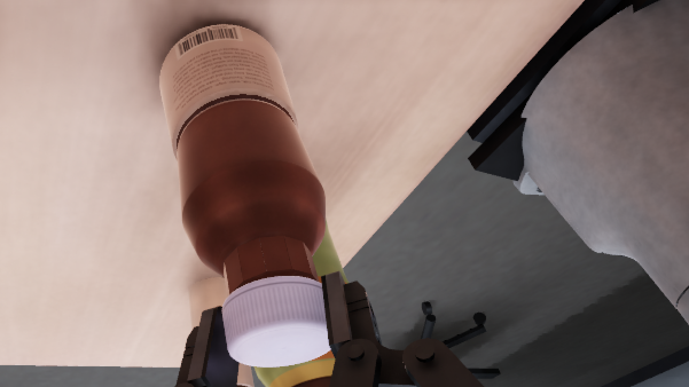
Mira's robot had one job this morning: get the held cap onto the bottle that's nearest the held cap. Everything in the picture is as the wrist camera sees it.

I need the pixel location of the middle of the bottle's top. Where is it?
(274, 296)
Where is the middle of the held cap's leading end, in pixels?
(276, 301)
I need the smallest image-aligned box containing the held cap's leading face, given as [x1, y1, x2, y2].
[222, 273, 329, 325]
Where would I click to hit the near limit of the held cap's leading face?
(270, 275)
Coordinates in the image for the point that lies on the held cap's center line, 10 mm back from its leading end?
(279, 325)
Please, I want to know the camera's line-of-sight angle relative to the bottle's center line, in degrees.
60 degrees
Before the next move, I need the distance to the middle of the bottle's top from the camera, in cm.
19.1 cm
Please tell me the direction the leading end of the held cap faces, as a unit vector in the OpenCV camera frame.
[-0.11, -0.83, 0.55]
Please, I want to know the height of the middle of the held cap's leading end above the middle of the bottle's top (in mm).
2.5 mm
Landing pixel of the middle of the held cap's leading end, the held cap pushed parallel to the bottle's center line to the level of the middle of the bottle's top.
(274, 296)
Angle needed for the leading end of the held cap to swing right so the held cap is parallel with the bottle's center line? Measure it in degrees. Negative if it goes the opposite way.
-4
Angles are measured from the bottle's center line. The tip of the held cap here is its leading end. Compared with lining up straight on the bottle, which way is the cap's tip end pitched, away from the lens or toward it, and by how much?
Toward the lens, 3°
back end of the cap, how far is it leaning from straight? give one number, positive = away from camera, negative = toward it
+3°
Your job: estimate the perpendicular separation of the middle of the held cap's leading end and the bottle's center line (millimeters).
0.3 mm
